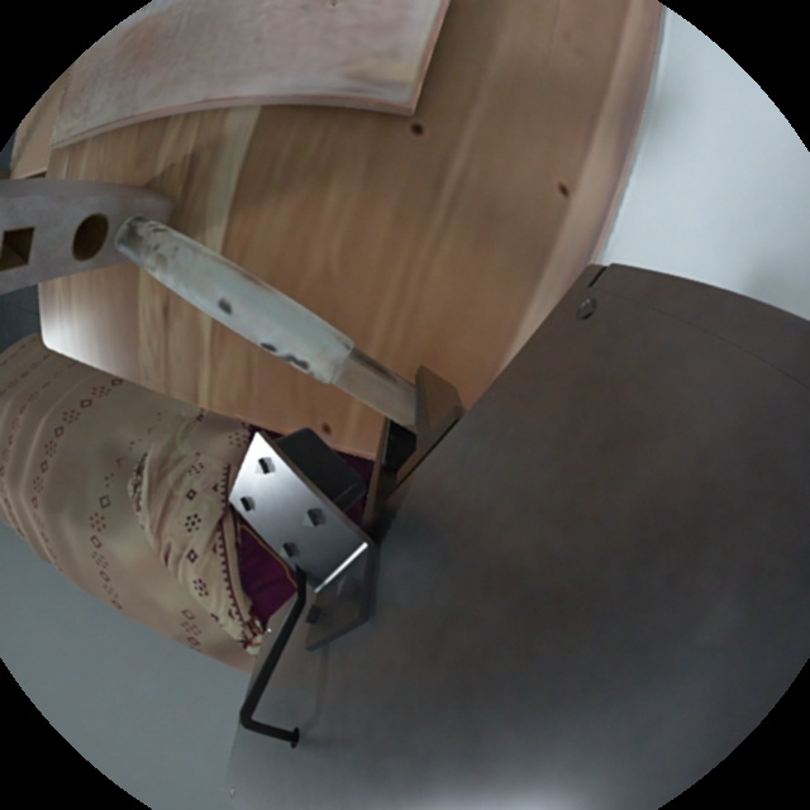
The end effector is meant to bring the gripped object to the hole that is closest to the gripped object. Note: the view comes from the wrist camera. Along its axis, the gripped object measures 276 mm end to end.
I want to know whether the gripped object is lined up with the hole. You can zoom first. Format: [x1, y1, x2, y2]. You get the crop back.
[0, 90, 250, 340]
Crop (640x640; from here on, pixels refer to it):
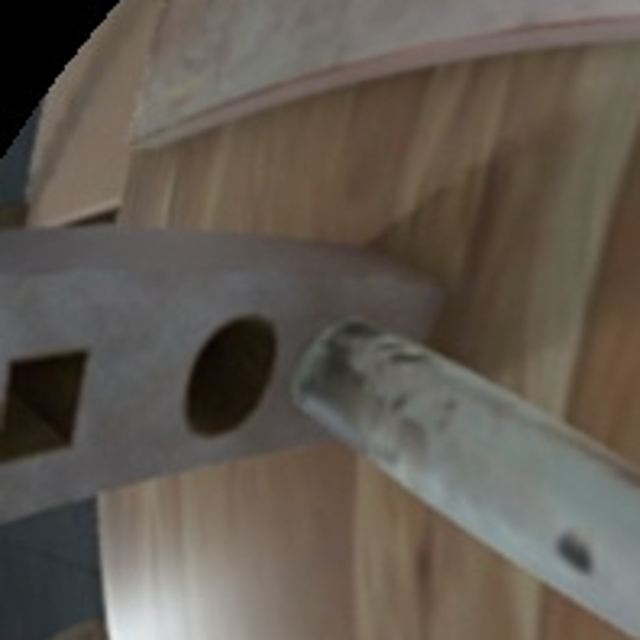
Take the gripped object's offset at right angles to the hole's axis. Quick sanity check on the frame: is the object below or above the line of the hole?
Above
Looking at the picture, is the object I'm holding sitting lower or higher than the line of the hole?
higher
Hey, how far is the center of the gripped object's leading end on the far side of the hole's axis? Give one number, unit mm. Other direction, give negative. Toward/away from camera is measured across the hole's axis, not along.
+10.4
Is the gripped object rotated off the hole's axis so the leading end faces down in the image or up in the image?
up
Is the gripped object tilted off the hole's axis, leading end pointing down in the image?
no
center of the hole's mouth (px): (231, 376)
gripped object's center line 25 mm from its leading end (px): (390, 398)
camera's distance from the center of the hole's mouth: 21.9 cm
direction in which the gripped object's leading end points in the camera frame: [-0.82, -0.51, -0.24]
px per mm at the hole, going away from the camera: 2.8
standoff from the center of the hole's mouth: 15.8 mm
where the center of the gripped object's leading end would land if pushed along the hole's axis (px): (286, 337)
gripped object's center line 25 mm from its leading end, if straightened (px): (392, 396)
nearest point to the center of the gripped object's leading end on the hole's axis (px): (268, 399)
